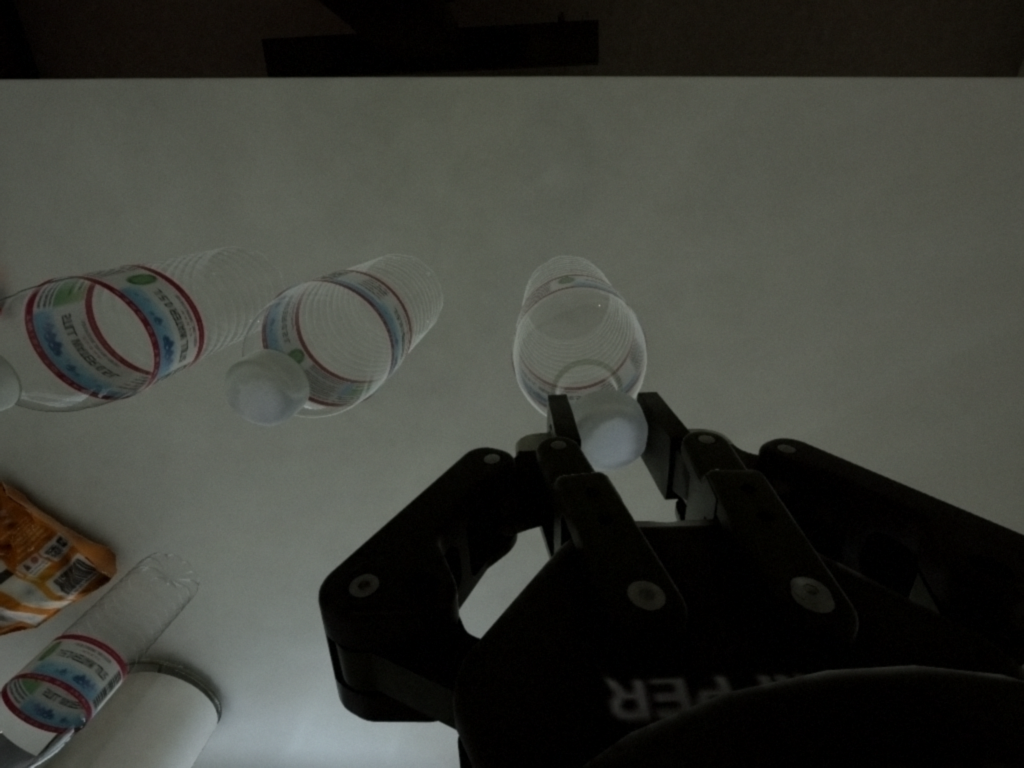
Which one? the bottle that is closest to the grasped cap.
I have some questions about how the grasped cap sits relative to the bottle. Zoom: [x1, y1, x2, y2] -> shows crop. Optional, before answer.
[530, 330, 700, 500]
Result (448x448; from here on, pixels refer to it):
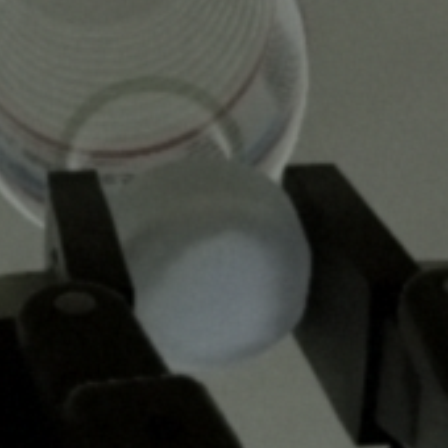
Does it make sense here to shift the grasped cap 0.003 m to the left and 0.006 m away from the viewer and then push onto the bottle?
No. That move goes the wrong way. Swing the grasped cap's back end 8° toward the viewer, pivoting on its leading end. Move the grasped cap 0.003 m to the left and 0.006 m toward the viewer. Then push it straight on.
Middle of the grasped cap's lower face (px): (193, 243)
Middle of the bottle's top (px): (156, 197)
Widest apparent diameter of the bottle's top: 165 px
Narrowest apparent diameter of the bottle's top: 146 px
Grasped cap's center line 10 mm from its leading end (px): (206, 287)
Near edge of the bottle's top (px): (137, 123)
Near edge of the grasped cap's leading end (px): (172, 158)
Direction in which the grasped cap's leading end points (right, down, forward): [-0.01, -0.50, 0.86]
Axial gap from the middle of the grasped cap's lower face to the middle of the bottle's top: 0.003 m
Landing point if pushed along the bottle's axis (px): (190, 232)
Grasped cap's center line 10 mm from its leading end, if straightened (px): (203, 278)
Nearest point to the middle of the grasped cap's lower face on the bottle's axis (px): (158, 207)
